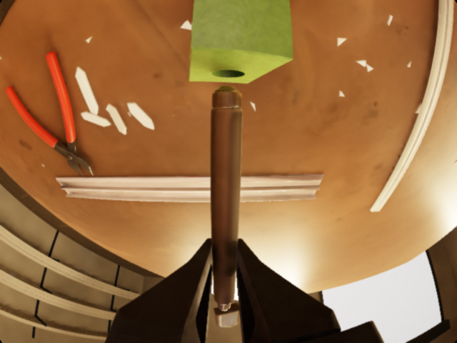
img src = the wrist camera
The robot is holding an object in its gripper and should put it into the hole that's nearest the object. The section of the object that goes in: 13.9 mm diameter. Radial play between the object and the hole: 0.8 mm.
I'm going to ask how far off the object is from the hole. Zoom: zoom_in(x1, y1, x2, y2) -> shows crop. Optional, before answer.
zoom_in(140, 50, 280, 190)
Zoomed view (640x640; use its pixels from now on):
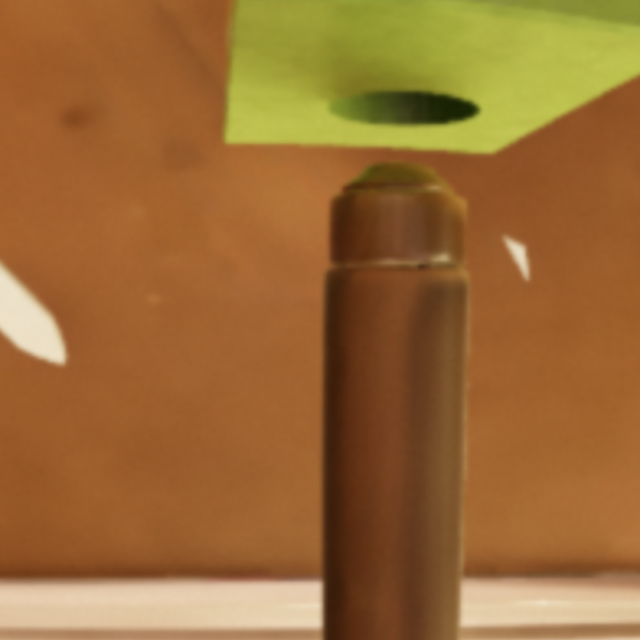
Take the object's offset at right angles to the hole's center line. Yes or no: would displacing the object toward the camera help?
No
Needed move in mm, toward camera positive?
-4.6 mm
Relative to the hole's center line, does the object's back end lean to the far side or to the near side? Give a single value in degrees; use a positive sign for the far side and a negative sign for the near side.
1.3
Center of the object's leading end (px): (398,167)
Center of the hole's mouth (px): (403,109)
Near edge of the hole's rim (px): (404,91)
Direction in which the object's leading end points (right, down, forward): [0.02, -0.96, -0.28]
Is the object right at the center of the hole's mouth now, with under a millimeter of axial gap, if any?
No
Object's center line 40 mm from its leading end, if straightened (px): (393,568)
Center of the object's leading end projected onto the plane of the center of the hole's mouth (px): (399,99)
